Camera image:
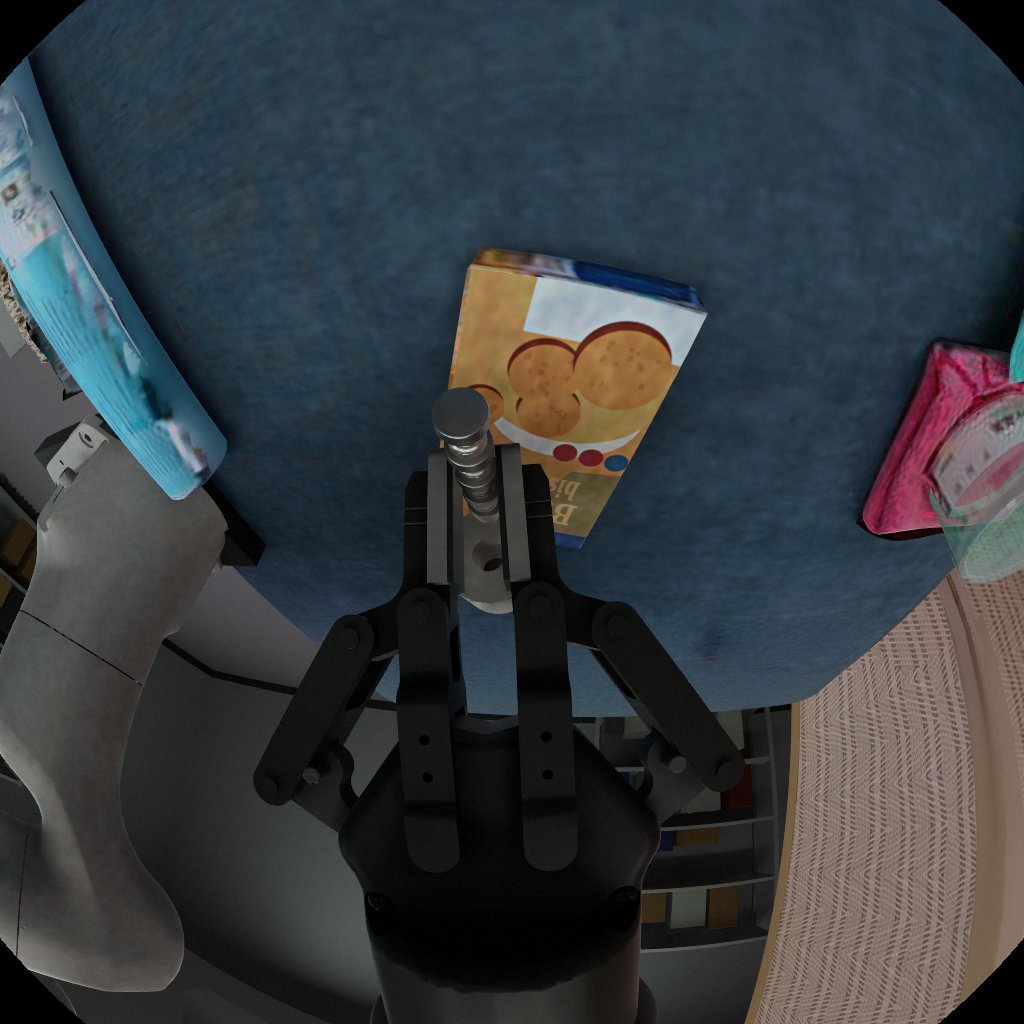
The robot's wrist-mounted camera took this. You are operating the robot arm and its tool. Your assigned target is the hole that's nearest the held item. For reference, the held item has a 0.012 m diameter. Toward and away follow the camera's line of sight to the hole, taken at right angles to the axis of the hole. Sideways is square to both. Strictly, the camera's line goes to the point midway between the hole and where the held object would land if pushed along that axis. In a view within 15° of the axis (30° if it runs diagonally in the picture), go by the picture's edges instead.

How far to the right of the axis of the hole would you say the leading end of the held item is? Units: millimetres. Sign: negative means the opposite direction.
6.9

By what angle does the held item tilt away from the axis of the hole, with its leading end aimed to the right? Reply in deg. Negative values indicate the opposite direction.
-1

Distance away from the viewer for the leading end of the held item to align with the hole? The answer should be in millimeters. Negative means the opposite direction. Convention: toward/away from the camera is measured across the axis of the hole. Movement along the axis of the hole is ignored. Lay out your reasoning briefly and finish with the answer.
Leading end at (488, 512), hole at (488, 555)
Gap along the axis ≈ 22.4 mm
Pushed straight in, it lands at (494, 528)
Its miss has a component of 21.3 px away from the viewer
Scale that way ≈ 2.34 px/mm
Offset = 21.3 / 2.34 = 9.1 mm
=> -9.1

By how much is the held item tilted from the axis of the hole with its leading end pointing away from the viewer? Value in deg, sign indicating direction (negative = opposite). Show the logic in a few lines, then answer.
If it were straight, the held item would be seen about 19° from end-on
It's seen about 15° from end-on
Its tail end leans 19 - 15 = 4° toward the viewer, so its leading end points away from the viewer
=> 4
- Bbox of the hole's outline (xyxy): [471, 539, 504, 571]
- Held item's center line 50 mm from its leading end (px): (474, 465)
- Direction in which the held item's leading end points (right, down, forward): [0.02, 0.25, 0.97]
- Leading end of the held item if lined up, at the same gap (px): (480, 542)
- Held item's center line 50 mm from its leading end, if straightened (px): (466, 456)
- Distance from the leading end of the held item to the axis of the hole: 11.5 mm
